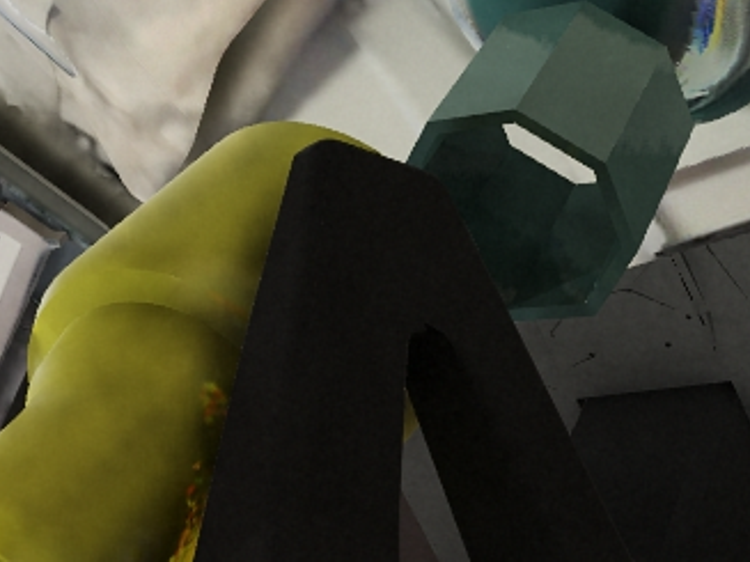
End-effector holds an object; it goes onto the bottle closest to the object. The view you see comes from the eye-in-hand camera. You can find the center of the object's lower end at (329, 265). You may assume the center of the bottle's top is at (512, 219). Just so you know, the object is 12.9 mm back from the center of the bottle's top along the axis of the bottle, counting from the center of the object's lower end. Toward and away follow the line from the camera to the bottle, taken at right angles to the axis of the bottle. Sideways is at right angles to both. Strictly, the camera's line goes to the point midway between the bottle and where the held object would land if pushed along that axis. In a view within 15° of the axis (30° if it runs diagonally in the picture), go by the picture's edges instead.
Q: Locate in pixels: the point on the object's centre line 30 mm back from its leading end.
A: (133, 463)
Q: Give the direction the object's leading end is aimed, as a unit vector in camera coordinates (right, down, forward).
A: [0.48, -0.29, 0.83]
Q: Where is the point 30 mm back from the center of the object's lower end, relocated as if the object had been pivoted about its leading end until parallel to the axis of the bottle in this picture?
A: (157, 502)
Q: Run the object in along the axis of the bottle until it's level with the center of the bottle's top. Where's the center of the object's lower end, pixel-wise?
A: (386, 186)
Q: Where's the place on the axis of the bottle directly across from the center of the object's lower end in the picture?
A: (463, 303)
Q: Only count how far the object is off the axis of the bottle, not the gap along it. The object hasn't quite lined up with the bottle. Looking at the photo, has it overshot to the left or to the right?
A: It has overshot to the left.
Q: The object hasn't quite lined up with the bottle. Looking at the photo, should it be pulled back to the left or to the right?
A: It should be pulled back to the right.
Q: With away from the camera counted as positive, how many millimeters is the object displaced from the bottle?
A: 5.4 mm
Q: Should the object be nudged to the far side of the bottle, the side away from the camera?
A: No
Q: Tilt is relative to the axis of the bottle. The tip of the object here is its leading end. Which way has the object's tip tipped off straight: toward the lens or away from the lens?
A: Away from the lens, by 3°.
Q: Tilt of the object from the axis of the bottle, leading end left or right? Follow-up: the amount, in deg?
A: right, 6 degrees
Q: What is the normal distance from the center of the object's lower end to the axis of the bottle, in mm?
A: 12.6 mm
